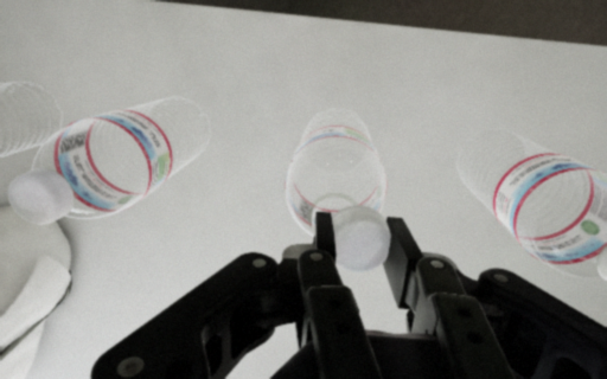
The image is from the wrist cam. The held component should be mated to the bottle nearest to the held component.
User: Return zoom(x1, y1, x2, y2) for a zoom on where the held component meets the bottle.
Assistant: zoom(280, 130, 420, 270)
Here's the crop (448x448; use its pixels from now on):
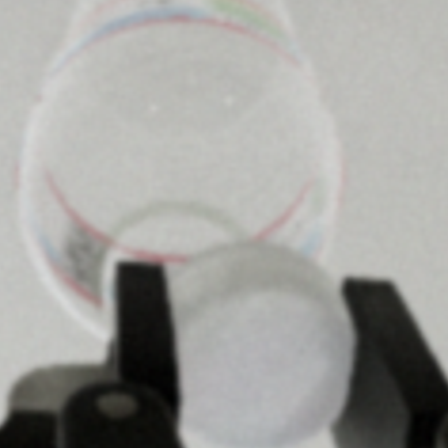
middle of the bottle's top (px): (176, 311)
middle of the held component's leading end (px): (246, 331)
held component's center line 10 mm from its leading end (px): (254, 364)
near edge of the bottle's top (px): (172, 243)
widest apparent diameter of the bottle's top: 149 px
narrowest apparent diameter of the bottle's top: 131 px
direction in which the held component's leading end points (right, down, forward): [0.03, -0.34, 0.94]
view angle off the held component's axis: 27 degrees
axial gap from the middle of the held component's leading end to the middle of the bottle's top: 11.2 mm
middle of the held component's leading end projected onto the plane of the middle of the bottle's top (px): (242, 296)
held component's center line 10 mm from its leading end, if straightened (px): (250, 365)
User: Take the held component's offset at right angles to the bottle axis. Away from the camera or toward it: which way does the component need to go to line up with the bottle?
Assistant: away
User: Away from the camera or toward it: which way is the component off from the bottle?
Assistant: toward
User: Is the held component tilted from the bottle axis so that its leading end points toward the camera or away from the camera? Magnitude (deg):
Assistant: away, 1 degree
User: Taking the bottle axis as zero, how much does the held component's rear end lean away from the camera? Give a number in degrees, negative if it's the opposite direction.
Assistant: -1
